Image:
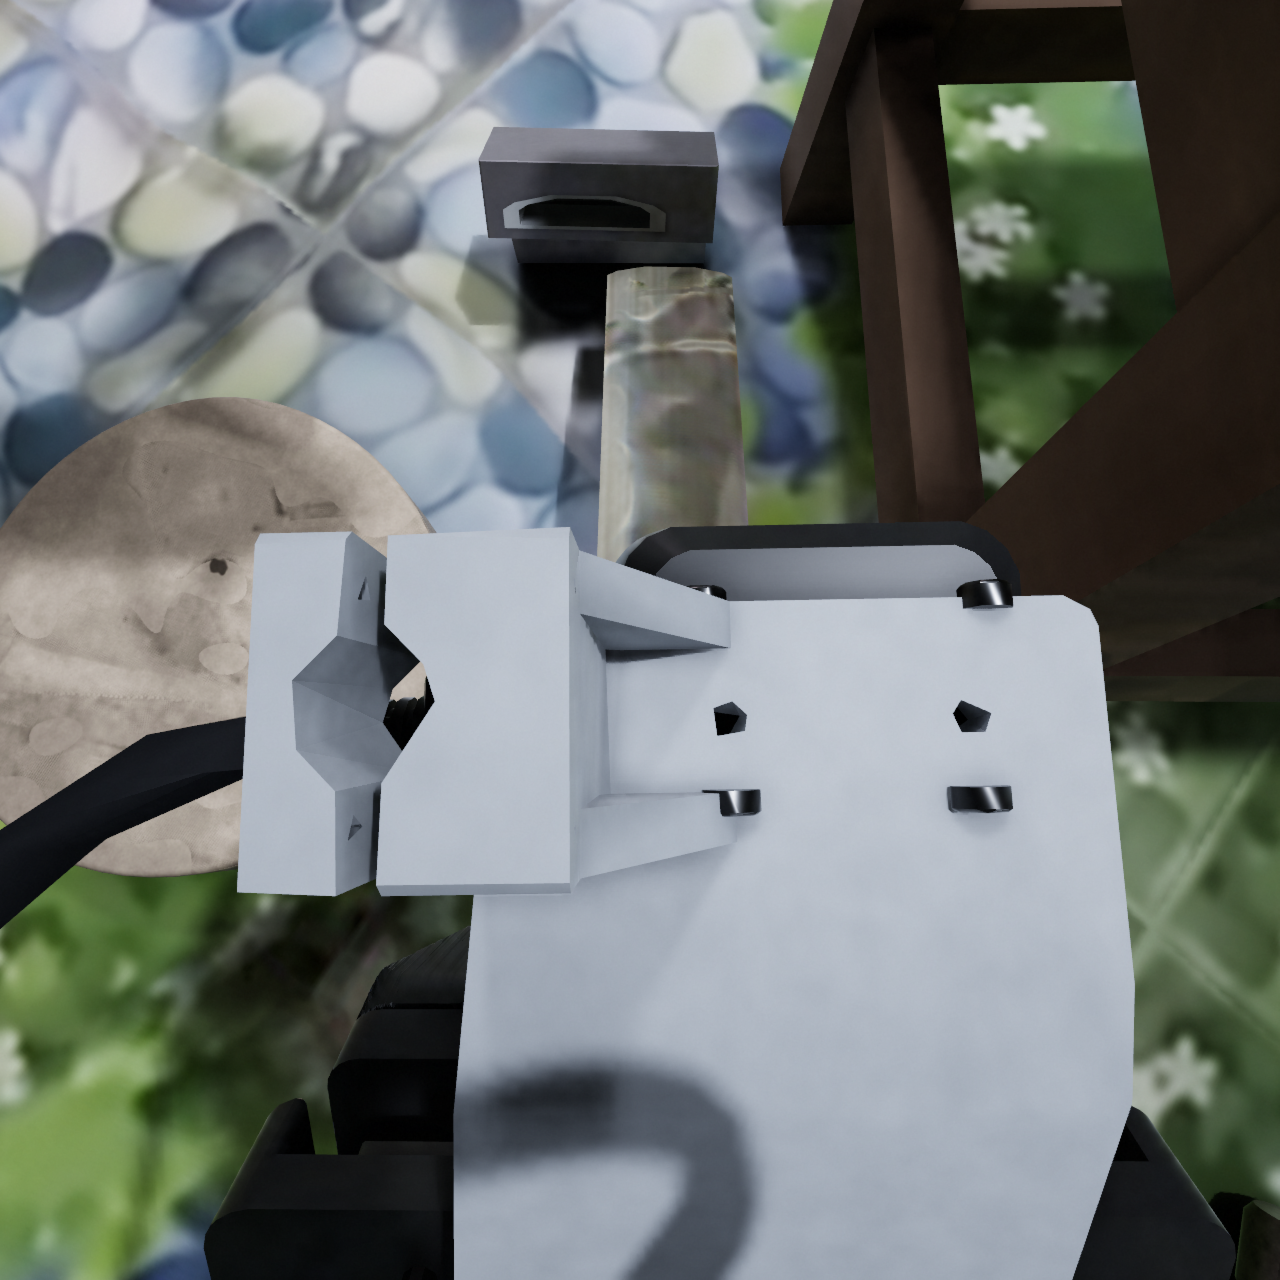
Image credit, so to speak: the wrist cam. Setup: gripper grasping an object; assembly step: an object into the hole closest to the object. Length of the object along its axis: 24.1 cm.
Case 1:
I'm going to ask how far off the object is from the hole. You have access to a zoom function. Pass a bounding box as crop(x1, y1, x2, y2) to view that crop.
crop(440, 90, 980, 630)
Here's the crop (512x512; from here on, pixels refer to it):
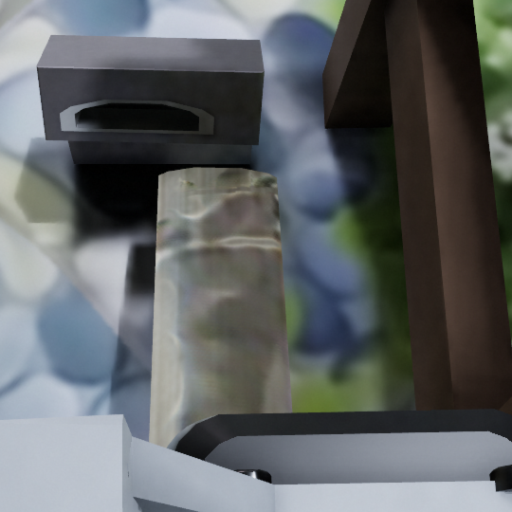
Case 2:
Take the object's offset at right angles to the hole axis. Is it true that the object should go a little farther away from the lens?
No
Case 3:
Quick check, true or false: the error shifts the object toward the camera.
False
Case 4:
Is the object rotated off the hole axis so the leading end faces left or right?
Left
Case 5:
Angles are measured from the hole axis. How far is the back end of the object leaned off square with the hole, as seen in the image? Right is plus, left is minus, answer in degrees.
1.7°
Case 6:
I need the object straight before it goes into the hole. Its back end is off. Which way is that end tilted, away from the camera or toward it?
Away from the camera.
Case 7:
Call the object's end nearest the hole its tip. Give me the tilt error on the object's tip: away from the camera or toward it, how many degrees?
Toward the camera, 13.1°
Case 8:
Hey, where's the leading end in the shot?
(217, 177)
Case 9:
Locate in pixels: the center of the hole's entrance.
(136, 116)
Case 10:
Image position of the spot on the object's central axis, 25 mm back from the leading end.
(218, 221)
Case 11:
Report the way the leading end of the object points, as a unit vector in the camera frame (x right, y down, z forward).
[0.01, -0.88, 0.48]
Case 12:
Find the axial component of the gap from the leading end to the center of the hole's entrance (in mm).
5.7
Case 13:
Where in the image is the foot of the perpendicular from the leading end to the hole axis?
(135, 122)
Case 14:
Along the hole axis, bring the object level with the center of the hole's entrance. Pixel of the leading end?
(217, 171)
